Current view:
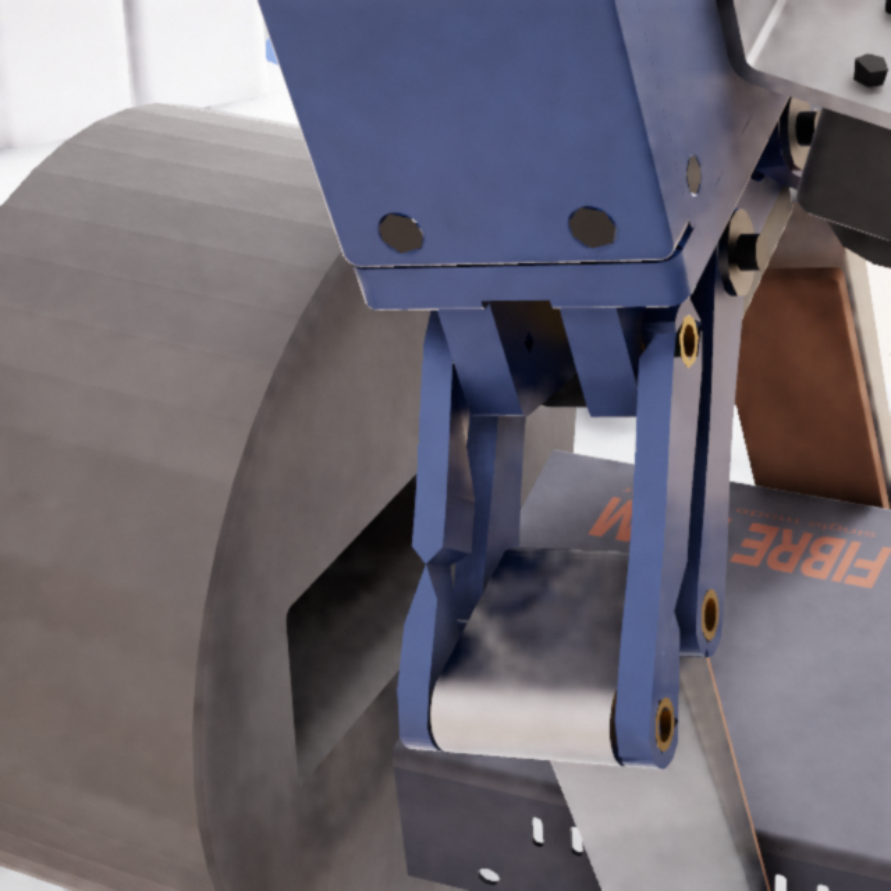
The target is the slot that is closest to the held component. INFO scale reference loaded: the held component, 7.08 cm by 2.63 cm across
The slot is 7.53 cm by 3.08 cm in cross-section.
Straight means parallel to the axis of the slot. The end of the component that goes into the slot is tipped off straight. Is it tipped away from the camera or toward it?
toward
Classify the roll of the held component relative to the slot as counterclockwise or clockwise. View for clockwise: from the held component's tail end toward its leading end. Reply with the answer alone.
Counterclockwise
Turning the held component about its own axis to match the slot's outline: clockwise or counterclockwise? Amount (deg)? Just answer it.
8° clockwise
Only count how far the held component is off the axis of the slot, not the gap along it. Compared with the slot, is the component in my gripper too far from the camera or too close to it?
It's too far from the camera.
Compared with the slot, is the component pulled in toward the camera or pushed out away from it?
Pushed out
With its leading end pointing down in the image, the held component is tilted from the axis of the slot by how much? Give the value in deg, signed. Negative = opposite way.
3
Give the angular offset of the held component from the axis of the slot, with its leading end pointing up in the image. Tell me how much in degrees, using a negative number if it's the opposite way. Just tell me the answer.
-3
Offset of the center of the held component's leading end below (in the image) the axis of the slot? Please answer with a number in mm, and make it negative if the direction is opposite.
10.0
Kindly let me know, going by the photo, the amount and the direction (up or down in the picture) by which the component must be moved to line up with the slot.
Up, 10.0 mm
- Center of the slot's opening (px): (415, 564)
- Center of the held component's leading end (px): (484, 650)
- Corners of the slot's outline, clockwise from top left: (518, 365), (520, 525), (298, 788), (285, 611)
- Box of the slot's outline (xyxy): [285, 365, 520, 788]
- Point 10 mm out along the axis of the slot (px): (474, 579)
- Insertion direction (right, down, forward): [-0.89, -0.21, 0.40]
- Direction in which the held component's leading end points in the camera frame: [-0.93, -0.17, 0.33]
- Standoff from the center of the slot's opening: 9.9 mm
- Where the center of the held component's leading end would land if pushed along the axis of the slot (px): (428, 635)
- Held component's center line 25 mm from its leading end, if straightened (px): (634, 691)
